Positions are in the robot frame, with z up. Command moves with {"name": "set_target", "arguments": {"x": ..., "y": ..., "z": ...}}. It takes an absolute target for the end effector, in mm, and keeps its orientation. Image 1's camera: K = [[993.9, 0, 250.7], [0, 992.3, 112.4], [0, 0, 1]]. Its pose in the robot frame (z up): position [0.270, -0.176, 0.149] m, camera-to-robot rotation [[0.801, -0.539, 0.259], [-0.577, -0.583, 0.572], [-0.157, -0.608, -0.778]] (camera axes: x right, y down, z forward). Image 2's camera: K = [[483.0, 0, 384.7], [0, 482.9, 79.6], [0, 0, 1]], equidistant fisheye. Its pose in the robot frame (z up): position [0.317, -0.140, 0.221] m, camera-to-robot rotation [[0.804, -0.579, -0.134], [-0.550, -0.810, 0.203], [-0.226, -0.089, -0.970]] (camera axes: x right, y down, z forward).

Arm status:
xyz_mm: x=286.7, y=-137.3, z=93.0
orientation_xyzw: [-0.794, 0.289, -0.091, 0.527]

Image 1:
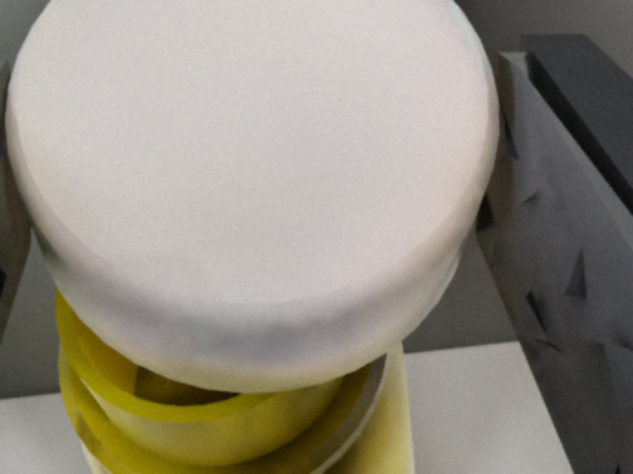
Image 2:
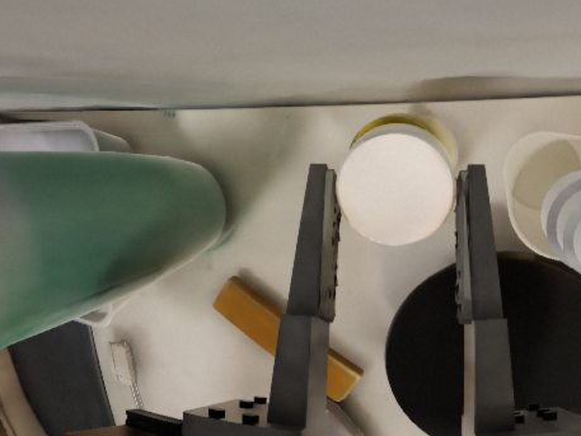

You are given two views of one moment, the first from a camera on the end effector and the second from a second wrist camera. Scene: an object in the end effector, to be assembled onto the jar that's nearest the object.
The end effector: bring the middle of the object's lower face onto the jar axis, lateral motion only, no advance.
{"name": "set_target", "arguments": {"x": 281.6, "y": -131.7, "z": 93.0}}
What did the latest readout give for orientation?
[-0.794, 0.289, -0.091, 0.527]
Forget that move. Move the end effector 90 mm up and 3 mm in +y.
{"name": "set_target", "arguments": {"x": 286.7, "y": -134.3, "z": 183.0}}
